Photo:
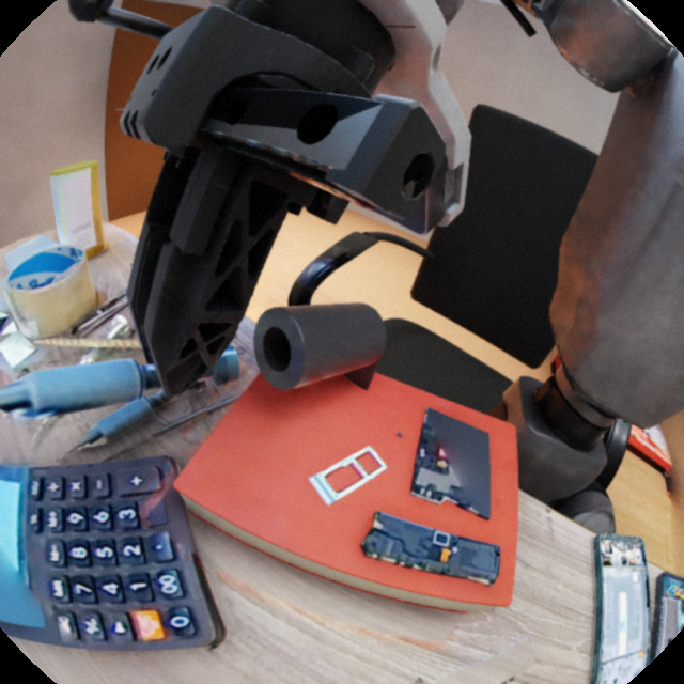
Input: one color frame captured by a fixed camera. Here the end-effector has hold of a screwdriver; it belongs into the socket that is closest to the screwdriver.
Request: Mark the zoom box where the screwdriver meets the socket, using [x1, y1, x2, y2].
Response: [60, 220, 360, 520]
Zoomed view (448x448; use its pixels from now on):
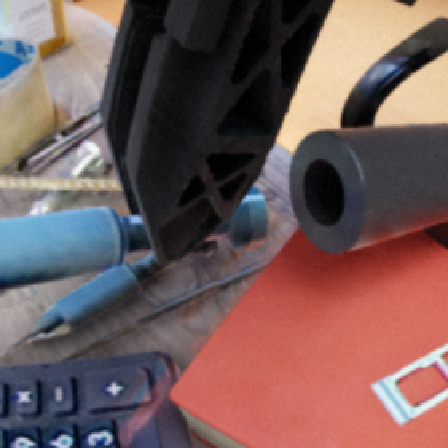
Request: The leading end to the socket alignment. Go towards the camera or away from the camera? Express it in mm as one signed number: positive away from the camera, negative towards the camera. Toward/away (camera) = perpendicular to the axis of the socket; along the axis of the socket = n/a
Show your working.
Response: Leading end at [251, 215], socket at [322, 193]
Gap along the axis ≈ 17.9 mm
Pushed straight in, it lands at [304, 204]
Its miss has a component of 19.8 px away from the camera
Scale that way ≈ 2.02 px/mm
Offset = 19.8 / 2.02 = 9.8 mm
Answer: -9.8
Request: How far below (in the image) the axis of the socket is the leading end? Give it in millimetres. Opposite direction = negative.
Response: 2.2
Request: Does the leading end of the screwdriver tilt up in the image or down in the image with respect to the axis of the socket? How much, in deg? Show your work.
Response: Leading end at [251, 215]
50 mm back along its center line: [66, 244]
If it were straight, that would be at [66, 251]
The difference has a component of 7.0 px up in the image
At about 4.63 px/mm, that's 7.0 / 4.63 = 1.5 mm
Its back end leans asin(1.5 / 50) = 2° that way, so its leading end points down in the image
Answer: 2° down
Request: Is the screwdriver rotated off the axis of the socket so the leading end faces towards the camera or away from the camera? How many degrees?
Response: 4° away
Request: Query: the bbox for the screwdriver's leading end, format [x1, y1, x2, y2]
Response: [235, 182, 269, 247]
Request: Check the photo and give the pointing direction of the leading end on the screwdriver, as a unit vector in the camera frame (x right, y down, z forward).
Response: [0.61, -0.09, 0.79]
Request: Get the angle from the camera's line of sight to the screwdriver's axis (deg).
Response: 59
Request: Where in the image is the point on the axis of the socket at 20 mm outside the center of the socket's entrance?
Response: [259, 204]
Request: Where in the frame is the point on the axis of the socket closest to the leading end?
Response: [266, 203]
